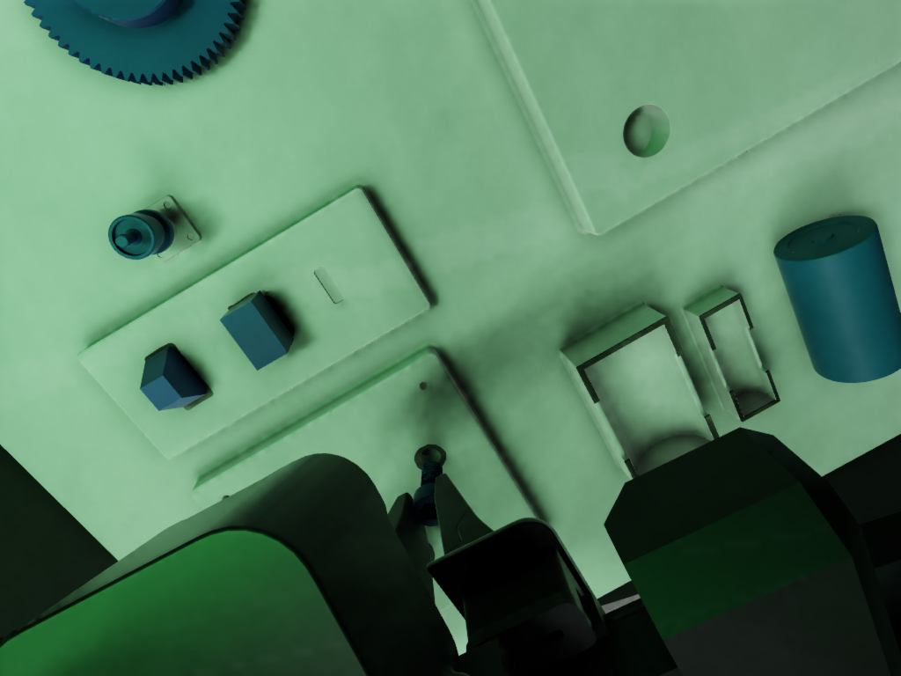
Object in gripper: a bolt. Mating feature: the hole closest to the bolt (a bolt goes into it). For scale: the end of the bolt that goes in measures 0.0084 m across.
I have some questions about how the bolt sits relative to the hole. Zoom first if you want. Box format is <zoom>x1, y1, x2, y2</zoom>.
<zoom>400, 420, 500, 520</zoom>
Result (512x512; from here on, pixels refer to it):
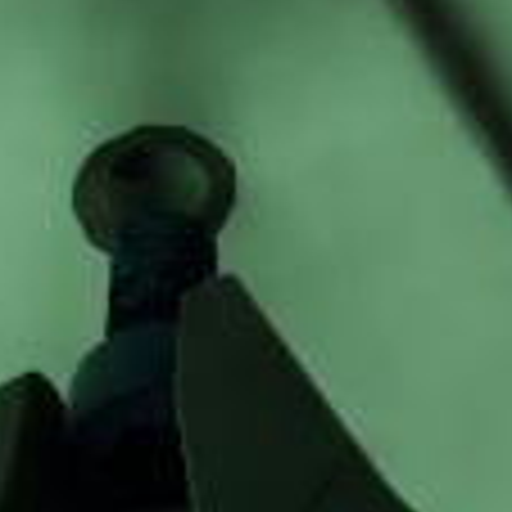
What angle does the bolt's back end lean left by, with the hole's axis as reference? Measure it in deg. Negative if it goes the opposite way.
6
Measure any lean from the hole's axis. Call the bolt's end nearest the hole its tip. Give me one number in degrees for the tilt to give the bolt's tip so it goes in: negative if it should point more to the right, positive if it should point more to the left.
+6°
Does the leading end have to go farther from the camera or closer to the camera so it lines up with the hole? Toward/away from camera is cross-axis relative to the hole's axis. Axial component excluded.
closer
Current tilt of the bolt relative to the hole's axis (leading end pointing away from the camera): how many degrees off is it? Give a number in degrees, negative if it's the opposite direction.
1
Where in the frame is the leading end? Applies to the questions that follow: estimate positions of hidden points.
[164, 252]
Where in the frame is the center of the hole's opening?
[154, 195]
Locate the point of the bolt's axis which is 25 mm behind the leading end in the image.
[159, 443]
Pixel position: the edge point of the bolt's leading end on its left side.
[111, 260]
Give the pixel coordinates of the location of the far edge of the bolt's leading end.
[172, 298]
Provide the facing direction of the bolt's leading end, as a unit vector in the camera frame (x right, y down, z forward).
[-0.02, -0.31, 0.95]
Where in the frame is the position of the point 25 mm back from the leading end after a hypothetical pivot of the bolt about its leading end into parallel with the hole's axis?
[199, 443]
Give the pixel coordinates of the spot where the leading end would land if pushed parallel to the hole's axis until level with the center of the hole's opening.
[159, 223]
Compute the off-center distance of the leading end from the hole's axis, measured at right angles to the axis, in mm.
3 mm
